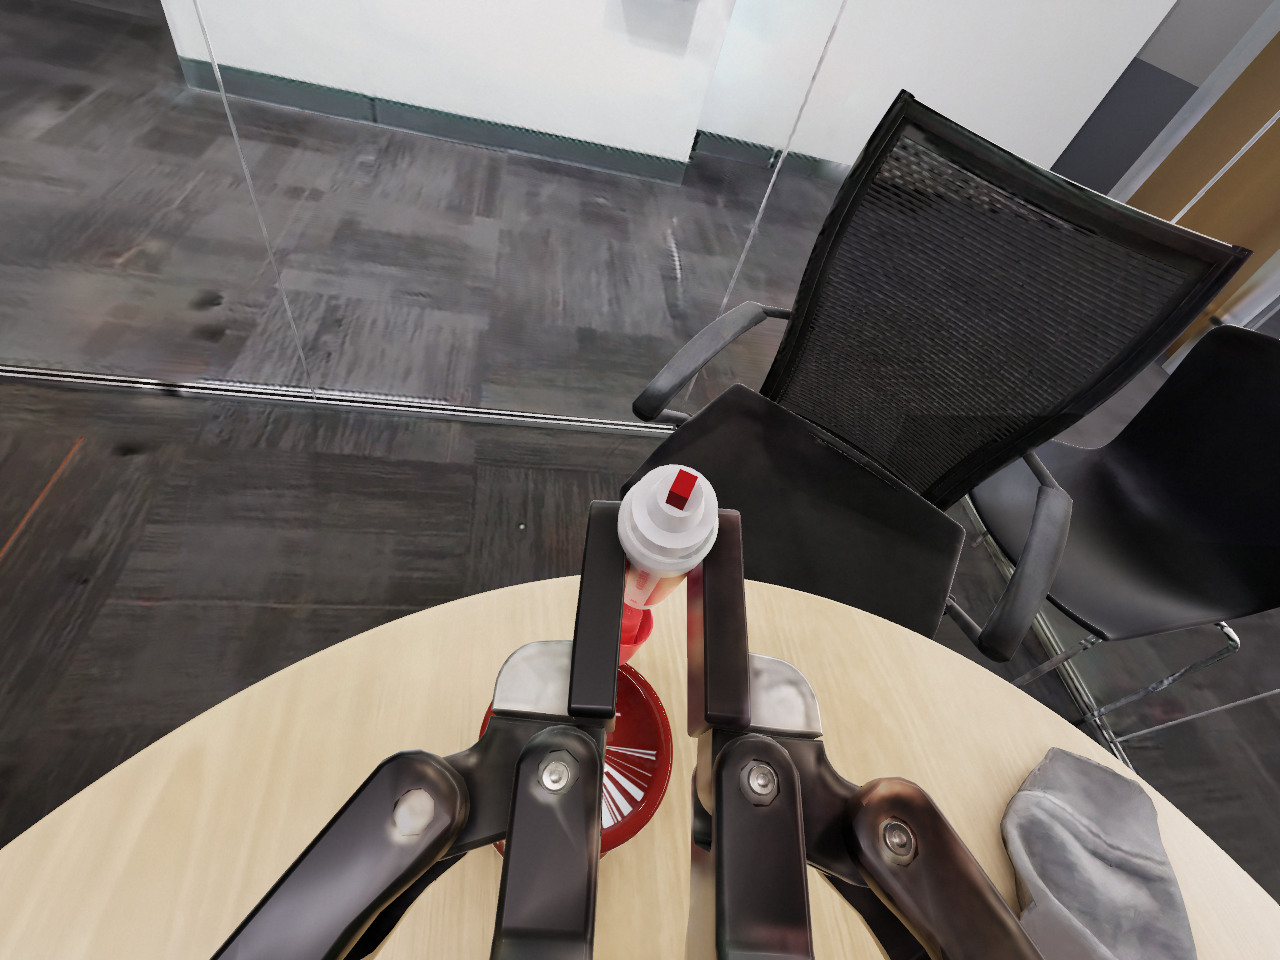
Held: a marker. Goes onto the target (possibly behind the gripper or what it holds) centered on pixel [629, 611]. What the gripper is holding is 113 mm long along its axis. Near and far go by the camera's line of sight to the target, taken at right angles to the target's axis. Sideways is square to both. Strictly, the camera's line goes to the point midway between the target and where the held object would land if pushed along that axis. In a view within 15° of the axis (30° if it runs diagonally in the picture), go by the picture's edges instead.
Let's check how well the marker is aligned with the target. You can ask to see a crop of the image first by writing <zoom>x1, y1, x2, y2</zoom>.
<zoom>570, 480, 740, 650</zoom>
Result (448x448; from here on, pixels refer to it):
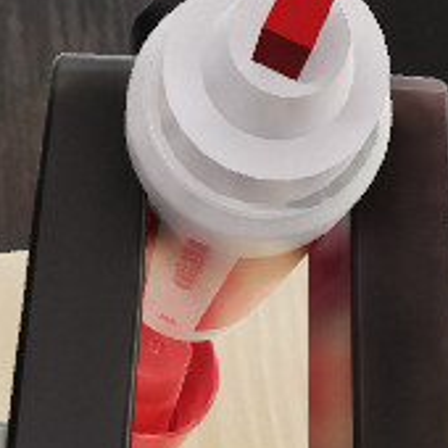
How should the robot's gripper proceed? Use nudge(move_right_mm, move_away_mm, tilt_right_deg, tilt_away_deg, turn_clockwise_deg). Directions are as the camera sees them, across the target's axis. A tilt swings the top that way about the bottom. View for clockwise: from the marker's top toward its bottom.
nudge(0.0, -8.6, 0, 25, 0)
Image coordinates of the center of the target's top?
(156, 345)
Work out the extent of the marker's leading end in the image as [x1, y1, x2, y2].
[118, 191, 267, 341]
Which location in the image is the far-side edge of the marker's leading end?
(223, 198)
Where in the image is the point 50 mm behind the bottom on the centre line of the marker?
(218, 202)
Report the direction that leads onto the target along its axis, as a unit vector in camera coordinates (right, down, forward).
[-0.22, 0.63, 0.75]
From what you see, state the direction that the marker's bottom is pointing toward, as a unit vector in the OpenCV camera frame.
[-0.04, 0.29, 0.96]
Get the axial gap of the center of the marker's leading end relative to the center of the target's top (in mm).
6.2 mm
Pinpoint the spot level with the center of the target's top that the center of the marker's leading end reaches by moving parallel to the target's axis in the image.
(181, 289)
